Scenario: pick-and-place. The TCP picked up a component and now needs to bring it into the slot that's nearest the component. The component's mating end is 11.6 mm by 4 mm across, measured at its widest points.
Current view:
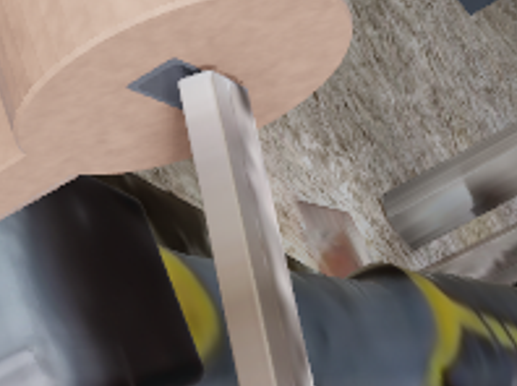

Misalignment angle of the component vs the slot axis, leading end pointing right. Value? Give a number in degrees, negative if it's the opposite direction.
+8
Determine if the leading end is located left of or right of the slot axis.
right
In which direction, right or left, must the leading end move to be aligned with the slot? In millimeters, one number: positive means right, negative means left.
-2.7
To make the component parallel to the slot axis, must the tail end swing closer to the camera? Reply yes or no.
yes
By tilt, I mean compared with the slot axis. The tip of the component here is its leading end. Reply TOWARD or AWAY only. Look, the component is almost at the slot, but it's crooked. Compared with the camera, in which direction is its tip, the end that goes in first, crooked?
TOWARD
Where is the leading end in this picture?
(212, 80)
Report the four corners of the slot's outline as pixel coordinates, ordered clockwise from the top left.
(135, 87), (176, 62), (237, 89), (198, 112)
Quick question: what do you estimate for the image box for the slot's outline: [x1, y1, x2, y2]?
[135, 62, 237, 112]
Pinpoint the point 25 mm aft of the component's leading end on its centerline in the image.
(261, 308)
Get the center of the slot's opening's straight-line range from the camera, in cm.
20.0 cm
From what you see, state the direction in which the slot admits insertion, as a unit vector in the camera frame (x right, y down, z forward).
[-0.34, -0.85, 0.40]
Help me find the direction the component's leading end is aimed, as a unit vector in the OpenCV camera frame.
[-0.20, -0.92, 0.33]
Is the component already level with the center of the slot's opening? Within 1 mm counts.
yes
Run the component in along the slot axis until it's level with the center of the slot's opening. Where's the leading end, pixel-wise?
(210, 76)
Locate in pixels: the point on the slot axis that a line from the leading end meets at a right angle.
(189, 92)
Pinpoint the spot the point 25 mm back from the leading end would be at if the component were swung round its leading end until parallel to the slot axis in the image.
(294, 293)
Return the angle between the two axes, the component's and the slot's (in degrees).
10°
